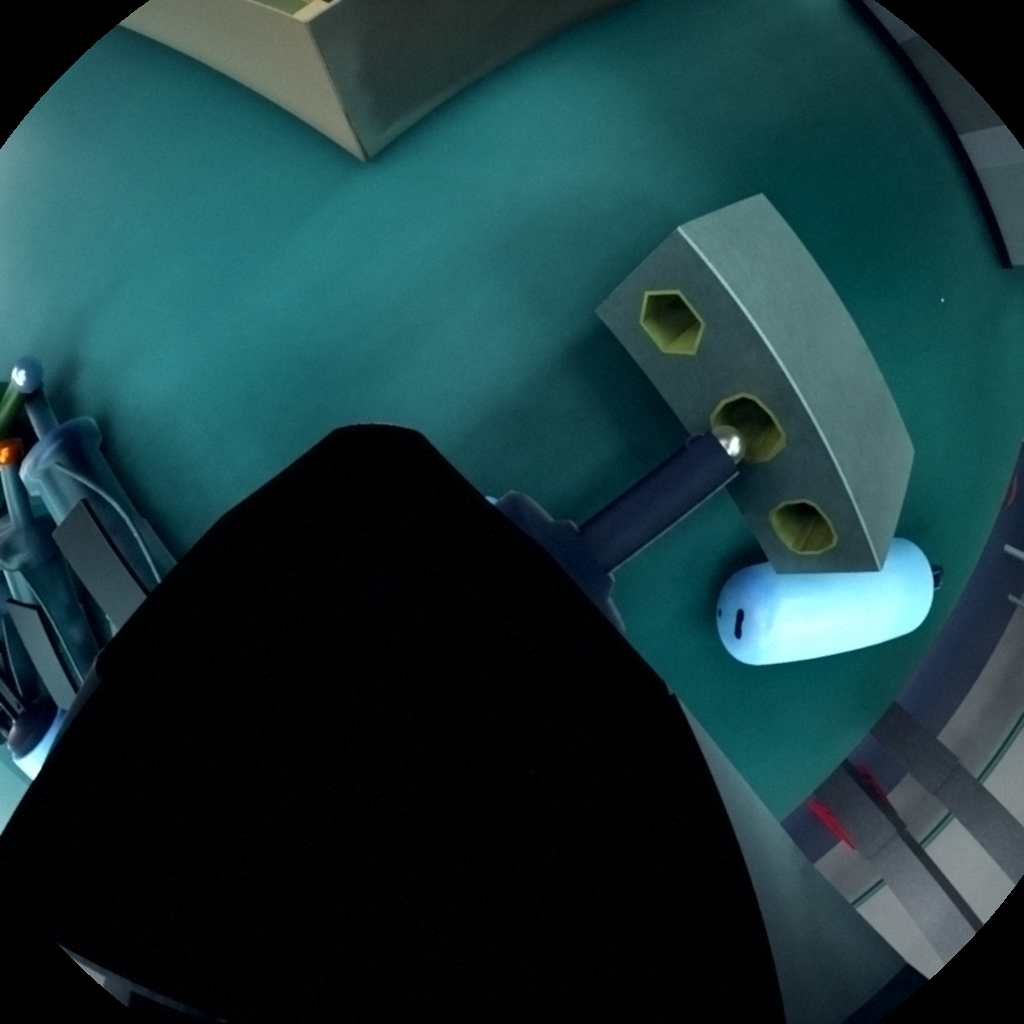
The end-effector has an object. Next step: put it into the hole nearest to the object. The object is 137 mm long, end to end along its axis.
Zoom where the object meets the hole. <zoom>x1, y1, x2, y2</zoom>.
<zoom>600, 360, 830, 590</zoom>
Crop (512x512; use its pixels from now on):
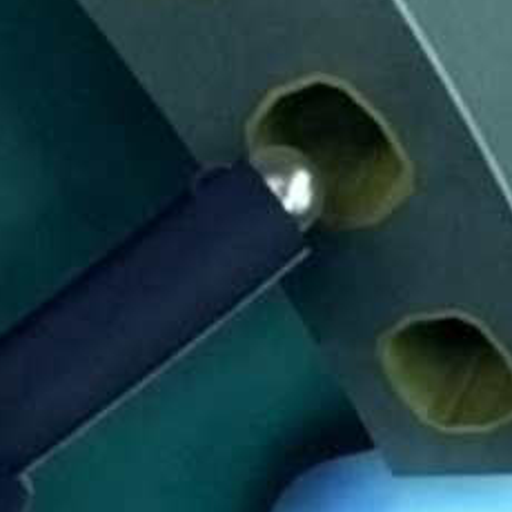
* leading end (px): (313,164)
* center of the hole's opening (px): (326,156)
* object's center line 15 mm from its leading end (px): (177,275)
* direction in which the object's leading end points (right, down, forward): [0.77, -0.61, -0.20]
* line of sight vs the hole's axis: 43°
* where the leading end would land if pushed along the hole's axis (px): (323,151)
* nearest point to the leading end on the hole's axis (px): (316,169)
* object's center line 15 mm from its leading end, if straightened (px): (227,275)

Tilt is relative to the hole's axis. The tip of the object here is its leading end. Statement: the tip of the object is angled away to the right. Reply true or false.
true

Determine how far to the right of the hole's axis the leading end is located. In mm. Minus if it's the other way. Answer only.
-0.5

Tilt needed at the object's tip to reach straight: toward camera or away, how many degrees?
Away, 27°

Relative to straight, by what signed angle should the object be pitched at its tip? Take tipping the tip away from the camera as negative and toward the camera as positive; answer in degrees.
-27°
